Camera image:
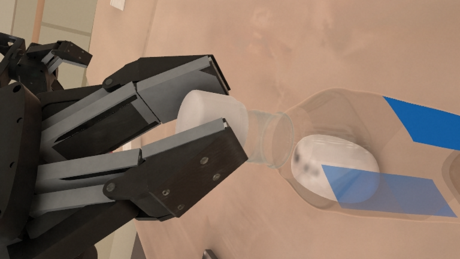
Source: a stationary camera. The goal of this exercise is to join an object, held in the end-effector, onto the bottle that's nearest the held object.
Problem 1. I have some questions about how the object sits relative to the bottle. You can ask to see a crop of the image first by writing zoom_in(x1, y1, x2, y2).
zoom_in(160, 60, 300, 200)
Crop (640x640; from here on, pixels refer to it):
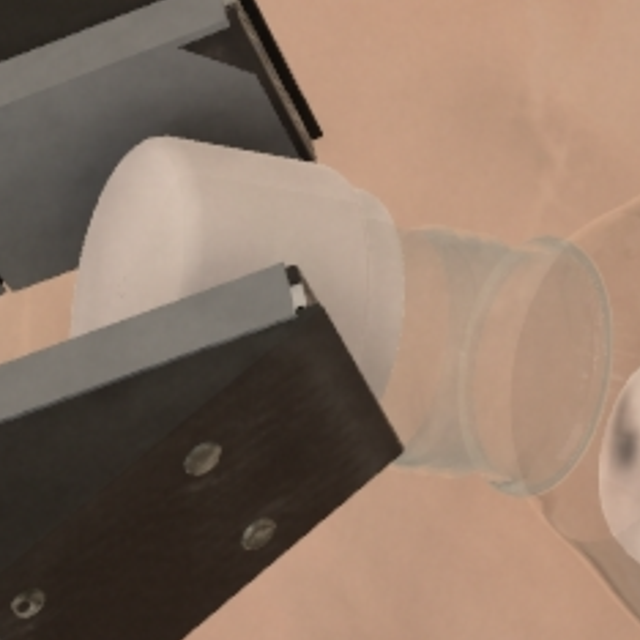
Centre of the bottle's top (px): (404, 345)
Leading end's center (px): (337, 324)
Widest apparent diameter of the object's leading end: 275 px
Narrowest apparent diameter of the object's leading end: 124 px
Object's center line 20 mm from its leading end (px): (163, 295)
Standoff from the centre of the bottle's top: 7.6 mm
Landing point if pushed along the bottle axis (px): (399, 334)
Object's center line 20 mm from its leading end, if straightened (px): (163, 296)

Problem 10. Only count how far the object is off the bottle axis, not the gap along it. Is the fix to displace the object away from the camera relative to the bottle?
No

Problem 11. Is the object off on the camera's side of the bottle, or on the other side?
the other side

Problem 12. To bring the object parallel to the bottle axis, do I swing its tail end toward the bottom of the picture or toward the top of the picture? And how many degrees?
0°

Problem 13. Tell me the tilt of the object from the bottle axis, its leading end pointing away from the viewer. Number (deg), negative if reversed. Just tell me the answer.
0
